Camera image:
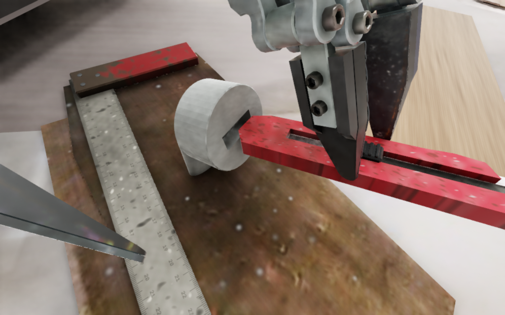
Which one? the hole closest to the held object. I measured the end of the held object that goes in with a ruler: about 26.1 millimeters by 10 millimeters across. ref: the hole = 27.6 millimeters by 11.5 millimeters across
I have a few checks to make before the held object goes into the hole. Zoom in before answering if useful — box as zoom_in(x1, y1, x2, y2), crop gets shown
zoom_in(180, 35, 460, 315)
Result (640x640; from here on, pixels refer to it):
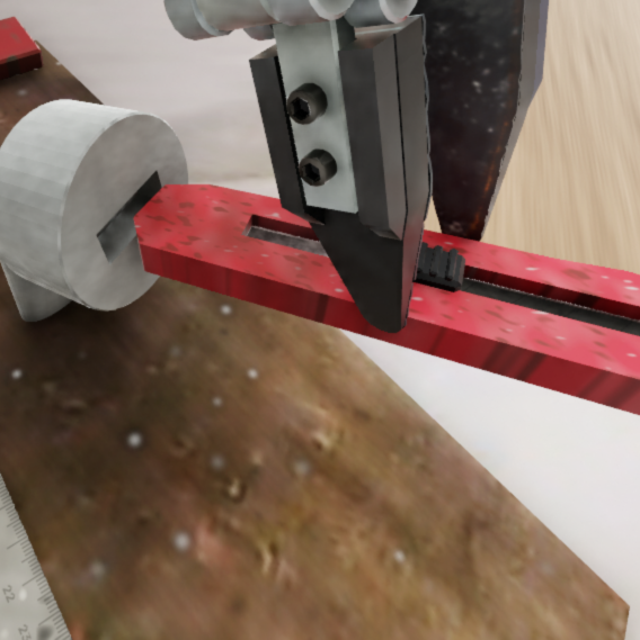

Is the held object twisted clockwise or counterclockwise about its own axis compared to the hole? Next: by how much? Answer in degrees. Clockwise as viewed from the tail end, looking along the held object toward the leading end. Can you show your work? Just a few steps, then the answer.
Across its leading end, its midline runs from (132, 236) to (156, 204)
Matched to the hole, that would run from (132, 237) to (155, 202)
So it's rolled about 4° clockwise
Answer: clockwise, 4°

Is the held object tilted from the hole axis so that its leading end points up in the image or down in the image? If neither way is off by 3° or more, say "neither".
neither

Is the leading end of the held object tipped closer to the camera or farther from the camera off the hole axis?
closer

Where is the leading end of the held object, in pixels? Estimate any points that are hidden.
(144, 219)

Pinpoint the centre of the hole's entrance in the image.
(133, 216)

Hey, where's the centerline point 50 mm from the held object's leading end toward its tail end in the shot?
(331, 269)

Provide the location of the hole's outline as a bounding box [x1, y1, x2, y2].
[96, 169, 165, 265]

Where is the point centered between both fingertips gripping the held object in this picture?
(425, 283)

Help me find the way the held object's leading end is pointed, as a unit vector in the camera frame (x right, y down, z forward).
[-0.90, -0.27, 0.35]

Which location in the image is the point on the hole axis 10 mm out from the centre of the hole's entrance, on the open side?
(163, 225)

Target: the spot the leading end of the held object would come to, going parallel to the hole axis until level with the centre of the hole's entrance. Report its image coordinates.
(133, 216)

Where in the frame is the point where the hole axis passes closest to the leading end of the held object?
(144, 220)
